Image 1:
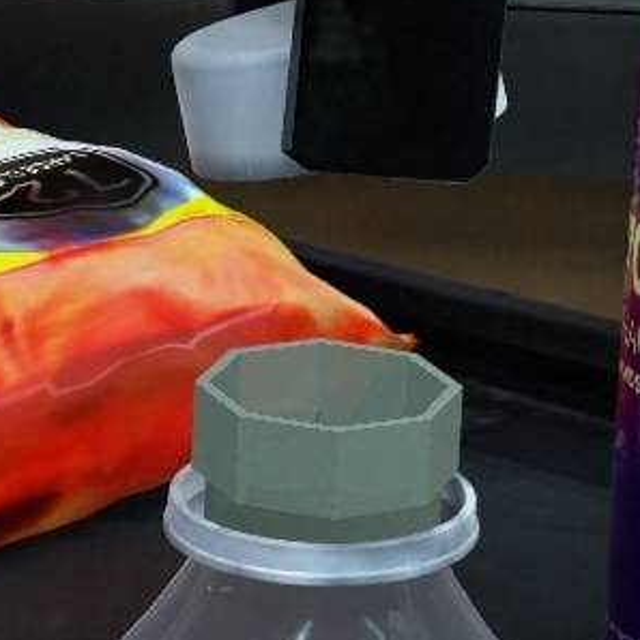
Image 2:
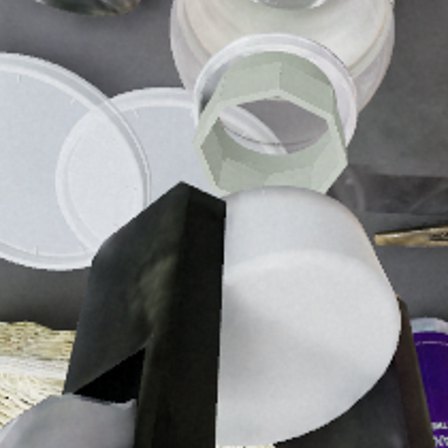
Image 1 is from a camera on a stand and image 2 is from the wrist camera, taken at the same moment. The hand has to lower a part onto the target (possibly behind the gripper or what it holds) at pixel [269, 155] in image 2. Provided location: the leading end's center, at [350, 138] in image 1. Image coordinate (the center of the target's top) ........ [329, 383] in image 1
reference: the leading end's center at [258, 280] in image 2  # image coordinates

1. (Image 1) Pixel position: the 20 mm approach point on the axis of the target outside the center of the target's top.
[337, 210]

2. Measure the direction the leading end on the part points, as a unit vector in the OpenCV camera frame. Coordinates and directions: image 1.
[0.20, 0.95, 0.25]

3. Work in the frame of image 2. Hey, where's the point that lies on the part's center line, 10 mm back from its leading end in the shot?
[274, 336]

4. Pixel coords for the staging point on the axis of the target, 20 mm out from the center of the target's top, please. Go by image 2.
[262, 233]

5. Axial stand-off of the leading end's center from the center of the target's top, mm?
28 mm

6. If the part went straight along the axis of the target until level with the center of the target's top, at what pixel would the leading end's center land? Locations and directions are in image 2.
[269, 162]

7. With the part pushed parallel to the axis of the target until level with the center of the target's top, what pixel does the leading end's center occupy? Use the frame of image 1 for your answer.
[339, 379]

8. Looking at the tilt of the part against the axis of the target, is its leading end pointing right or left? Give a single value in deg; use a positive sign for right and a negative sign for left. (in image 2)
-16

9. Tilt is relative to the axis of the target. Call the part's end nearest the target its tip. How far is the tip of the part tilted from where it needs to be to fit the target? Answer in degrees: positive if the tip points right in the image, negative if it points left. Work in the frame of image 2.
-16°

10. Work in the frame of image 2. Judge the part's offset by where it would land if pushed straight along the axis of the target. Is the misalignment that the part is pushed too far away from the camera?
Yes

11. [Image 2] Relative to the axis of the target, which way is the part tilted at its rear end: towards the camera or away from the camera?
towards

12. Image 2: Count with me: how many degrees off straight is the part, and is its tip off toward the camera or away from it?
4 degrees, away from the camera.
